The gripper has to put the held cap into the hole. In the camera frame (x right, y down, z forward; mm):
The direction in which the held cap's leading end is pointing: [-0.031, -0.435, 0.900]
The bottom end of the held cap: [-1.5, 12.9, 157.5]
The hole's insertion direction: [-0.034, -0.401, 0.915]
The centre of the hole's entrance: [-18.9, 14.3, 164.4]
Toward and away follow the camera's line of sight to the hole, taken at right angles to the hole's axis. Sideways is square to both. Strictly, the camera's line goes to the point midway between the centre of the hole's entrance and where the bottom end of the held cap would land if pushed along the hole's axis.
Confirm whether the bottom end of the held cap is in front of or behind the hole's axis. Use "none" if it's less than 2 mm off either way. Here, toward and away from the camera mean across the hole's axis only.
in front
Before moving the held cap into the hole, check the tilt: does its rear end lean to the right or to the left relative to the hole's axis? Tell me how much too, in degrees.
0.0 degrees
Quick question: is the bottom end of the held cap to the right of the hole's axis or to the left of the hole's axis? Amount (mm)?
16.9 mm right
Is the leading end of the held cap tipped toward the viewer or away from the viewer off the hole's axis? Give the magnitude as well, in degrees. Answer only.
2.1 degrees toward
